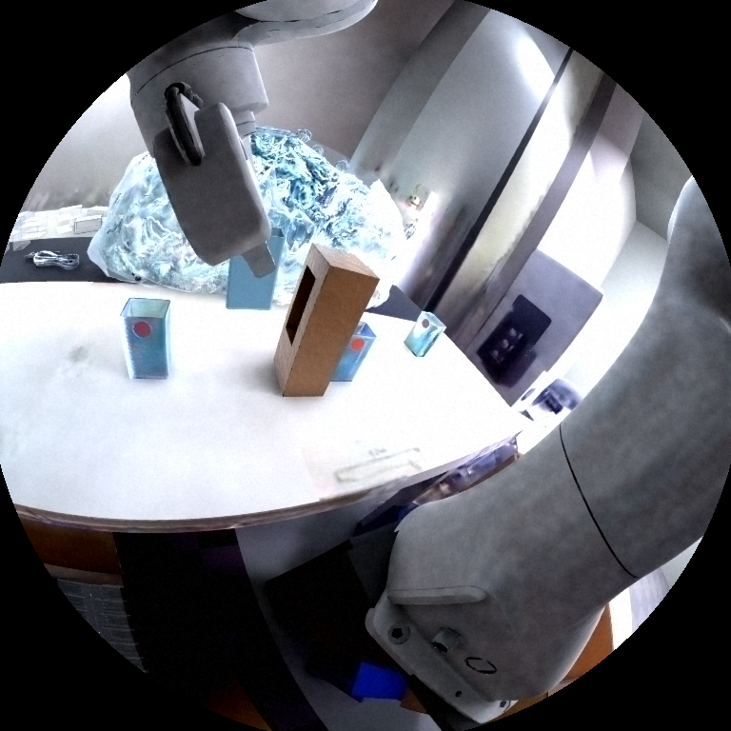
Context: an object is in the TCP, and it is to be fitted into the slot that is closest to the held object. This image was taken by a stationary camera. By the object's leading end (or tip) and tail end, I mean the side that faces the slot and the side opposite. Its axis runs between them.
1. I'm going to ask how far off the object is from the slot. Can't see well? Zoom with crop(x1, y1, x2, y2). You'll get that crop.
crop(160, 150, 400, 390)
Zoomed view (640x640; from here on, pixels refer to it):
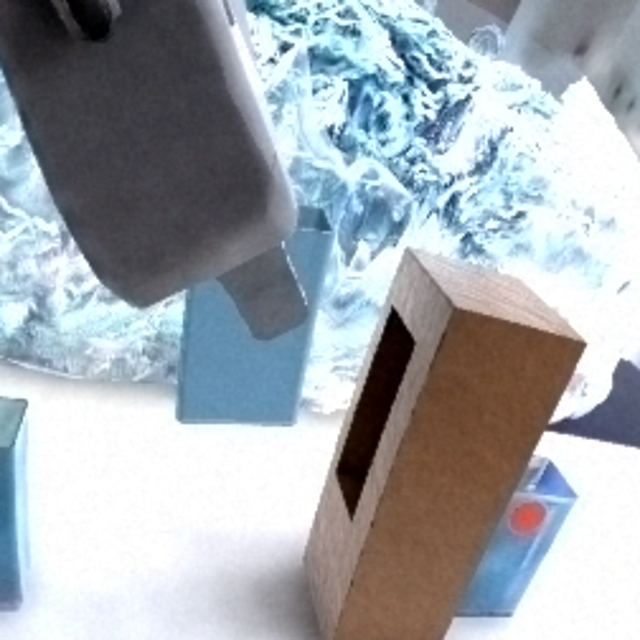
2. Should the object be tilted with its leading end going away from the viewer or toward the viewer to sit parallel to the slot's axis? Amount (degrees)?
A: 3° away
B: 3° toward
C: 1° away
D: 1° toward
A
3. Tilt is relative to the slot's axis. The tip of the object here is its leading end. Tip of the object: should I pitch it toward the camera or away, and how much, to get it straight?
Away, 3°
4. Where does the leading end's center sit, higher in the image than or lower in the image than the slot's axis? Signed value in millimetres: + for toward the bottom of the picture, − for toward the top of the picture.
-28.6
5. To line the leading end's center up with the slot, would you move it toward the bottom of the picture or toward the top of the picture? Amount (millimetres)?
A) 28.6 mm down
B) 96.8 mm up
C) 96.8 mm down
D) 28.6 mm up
A
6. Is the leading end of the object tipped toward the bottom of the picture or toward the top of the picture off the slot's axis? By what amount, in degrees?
5° up
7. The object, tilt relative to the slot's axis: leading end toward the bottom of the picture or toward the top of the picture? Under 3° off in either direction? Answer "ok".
up
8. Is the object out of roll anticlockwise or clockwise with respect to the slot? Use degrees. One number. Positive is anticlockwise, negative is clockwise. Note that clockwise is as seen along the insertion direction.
-1
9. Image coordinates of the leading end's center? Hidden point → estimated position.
(309, 317)
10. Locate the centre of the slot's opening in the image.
(370, 414)
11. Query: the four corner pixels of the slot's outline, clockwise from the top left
(392, 303), (416, 342), (351, 524), (335, 472)
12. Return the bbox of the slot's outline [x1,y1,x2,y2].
[335, 303, 416, 524]
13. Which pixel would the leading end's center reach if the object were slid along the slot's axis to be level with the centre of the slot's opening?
(378, 330)
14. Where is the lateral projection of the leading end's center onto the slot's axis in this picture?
(299, 405)
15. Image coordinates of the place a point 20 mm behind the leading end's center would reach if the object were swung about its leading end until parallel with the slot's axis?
(251, 307)
